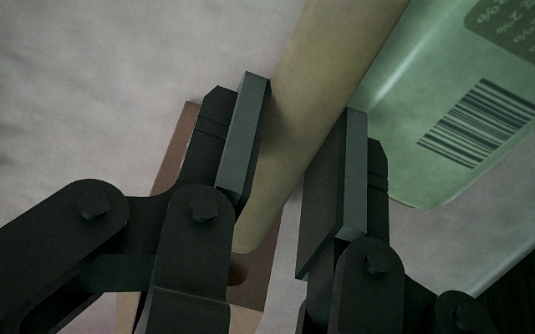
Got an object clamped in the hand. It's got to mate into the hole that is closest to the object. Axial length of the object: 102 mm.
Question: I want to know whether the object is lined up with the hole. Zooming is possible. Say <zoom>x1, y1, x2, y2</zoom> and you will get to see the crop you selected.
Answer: <zoom>100, 44, 390, 334</zoom>
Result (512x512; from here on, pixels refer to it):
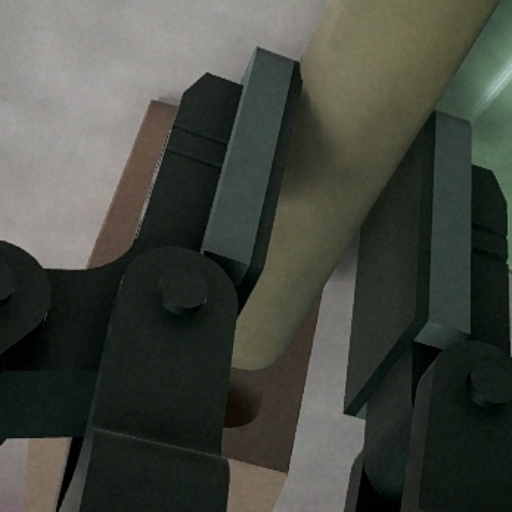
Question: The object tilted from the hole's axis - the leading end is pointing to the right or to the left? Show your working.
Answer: Leading end at (231, 334)
50 mm back along its center line: (335, 142)
If it were straight, that would be at (293, 125)
The difference has a component of 44.6 px to the right
At about 7.36 px/mm, that's 44.6 / 7.36 = 6.1 mm
Its rear end leans asin(6.1 / 50) = 7° that way, so its leading end points to the left
Answer: left
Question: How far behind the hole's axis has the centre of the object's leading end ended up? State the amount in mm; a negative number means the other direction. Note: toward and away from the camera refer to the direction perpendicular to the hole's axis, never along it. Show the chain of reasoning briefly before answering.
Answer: Leading end at (231, 334), hole at (212, 390)
Gap along the axis ≈ 18.4 mm
Pushed straight in, it lands at (214, 392)
Its miss has a component of 0.8 px toward the viewer
Scale that way ≈ 4.7 px/mm
Offset = 0.8 / 4.7 = 0.2 mm
Answer: -0.2
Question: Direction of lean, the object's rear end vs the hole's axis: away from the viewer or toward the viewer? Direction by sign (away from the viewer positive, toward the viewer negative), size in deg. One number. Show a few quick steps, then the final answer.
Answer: If it were straight, the object would be seen about 36° from end-on
It's seen about 36° from end-on
Its rear end leans 36 - 36 = 0°
Answer: 0
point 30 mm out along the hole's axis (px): (241, 291)
